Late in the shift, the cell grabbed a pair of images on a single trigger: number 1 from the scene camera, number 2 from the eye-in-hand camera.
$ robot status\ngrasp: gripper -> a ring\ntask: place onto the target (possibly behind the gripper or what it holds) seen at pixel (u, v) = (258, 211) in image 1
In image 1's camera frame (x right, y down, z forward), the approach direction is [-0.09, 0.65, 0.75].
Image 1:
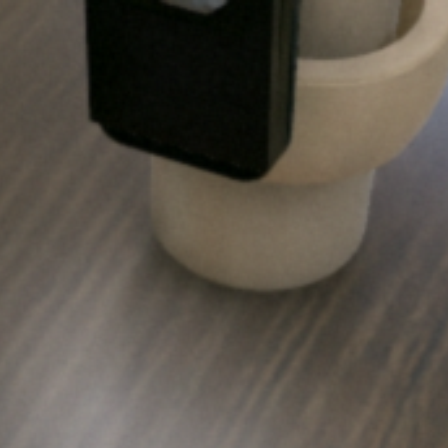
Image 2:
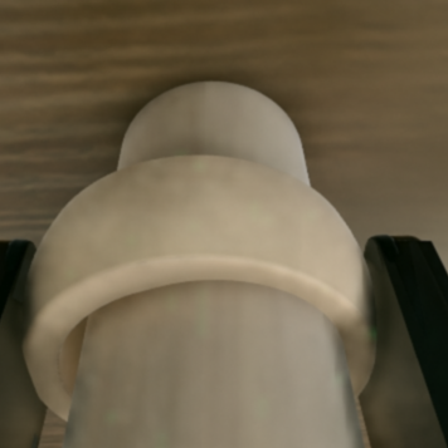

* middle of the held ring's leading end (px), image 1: (268, 70)
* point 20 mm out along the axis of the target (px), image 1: (268, 96)
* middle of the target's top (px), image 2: (212, 164)
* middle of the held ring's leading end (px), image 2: (199, 271)
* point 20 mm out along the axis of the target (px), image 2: (212, 243)
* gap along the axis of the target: 25.4 mm
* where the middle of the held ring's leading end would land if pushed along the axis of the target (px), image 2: (201, 166)
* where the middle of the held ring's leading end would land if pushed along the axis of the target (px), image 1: (255, 220)

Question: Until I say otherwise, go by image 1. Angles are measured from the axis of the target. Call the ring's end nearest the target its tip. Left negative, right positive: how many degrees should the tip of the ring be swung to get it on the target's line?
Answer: 6°

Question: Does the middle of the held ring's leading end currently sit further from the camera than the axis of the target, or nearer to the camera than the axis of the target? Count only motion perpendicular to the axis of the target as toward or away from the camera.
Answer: nearer

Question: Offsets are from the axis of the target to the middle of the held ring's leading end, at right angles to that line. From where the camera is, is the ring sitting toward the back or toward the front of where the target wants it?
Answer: front

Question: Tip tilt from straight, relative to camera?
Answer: 2° away from the camera.
